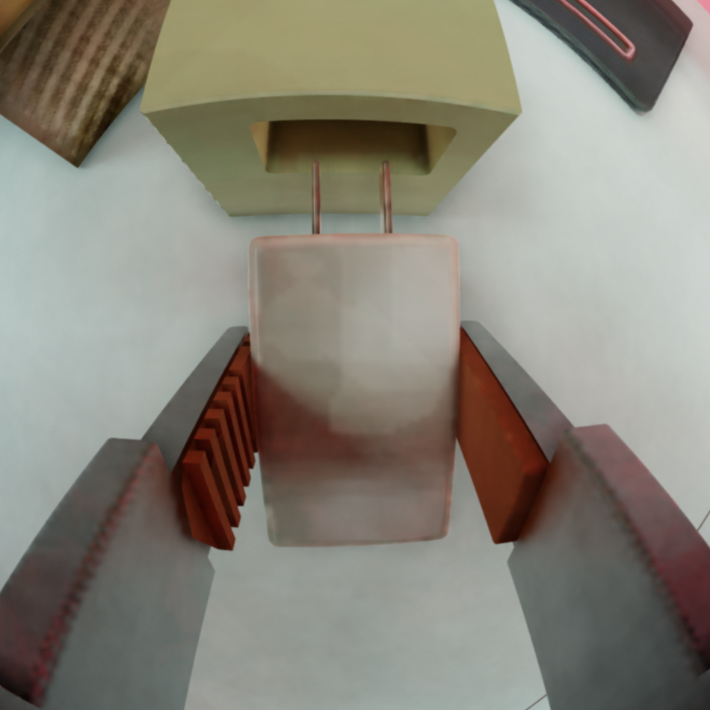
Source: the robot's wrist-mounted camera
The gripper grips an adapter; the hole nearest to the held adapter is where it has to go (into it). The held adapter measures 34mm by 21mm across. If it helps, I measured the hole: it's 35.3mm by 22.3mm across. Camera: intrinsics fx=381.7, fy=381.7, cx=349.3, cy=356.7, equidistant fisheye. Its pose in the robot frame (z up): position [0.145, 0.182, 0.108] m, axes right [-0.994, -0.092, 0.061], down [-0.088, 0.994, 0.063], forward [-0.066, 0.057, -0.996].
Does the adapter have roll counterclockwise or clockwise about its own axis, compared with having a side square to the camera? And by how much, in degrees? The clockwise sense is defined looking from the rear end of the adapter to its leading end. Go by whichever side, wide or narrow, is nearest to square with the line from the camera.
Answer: Clockwise, 2.8°
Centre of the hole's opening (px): (351, 149)
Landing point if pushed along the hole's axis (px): (350, 149)
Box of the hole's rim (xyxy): [247, 122, 460, 176]
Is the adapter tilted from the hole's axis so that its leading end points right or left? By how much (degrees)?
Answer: Left, 0.6°
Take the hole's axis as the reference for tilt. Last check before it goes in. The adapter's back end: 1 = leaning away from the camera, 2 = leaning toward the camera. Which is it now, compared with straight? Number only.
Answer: 1
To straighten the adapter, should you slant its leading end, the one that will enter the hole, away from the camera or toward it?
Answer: away
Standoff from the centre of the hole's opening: 3.5 mm
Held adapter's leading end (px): (350, 165)
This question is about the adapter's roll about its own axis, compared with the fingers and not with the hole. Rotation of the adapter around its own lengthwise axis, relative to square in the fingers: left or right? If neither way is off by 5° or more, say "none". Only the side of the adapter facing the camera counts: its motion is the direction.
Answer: none
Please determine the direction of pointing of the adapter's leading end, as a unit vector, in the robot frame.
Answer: [0.12, -0.99, 0.07]
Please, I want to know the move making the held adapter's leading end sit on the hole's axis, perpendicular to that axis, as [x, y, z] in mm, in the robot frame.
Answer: [-0.3, 0.0, -0.1]
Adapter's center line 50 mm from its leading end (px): (355, 431)
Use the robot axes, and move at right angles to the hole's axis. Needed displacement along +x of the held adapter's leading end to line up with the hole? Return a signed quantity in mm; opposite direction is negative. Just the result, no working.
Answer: -0.3
